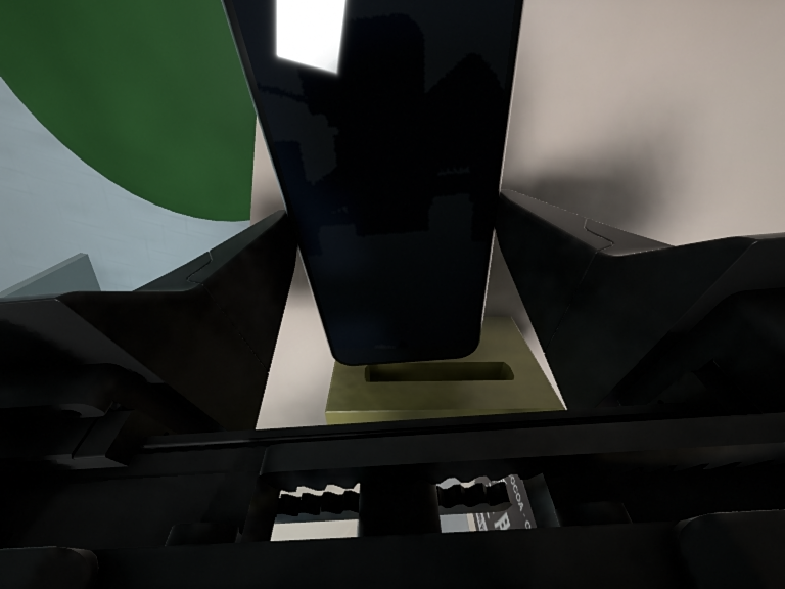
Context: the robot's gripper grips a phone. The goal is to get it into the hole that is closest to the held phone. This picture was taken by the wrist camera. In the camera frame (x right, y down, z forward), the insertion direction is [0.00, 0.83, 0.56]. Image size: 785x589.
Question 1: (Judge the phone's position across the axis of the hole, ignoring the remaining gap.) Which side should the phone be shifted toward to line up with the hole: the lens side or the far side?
the far side
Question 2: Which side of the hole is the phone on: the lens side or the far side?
the lens side
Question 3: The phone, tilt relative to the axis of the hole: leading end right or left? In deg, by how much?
4.6 deg right
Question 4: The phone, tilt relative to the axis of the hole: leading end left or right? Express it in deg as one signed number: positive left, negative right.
-4.6
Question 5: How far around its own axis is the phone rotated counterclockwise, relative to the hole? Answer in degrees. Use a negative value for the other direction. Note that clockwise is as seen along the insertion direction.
0.0
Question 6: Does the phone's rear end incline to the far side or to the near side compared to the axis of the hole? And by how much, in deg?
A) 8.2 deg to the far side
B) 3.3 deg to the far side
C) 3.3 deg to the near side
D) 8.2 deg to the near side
C
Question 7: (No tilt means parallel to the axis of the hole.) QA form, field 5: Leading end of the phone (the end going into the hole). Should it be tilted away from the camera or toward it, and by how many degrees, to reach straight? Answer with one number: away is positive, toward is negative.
-3.3°
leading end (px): (405, 359)
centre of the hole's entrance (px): (438, 371)
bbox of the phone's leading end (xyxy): [345, 350, 465, 367]
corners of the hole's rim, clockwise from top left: (365, 363), (507, 361), (516, 380), (363, 382)
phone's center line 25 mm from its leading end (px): (402, 323)
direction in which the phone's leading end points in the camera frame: [0.08, 0.80, 0.59]
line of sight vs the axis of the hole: 42.1 deg
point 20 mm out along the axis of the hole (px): (442, 344)
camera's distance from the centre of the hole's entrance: 16.2 cm
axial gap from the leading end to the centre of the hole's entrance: 9.8 mm
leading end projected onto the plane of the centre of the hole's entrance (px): (404, 372)
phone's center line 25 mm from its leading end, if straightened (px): (407, 321)
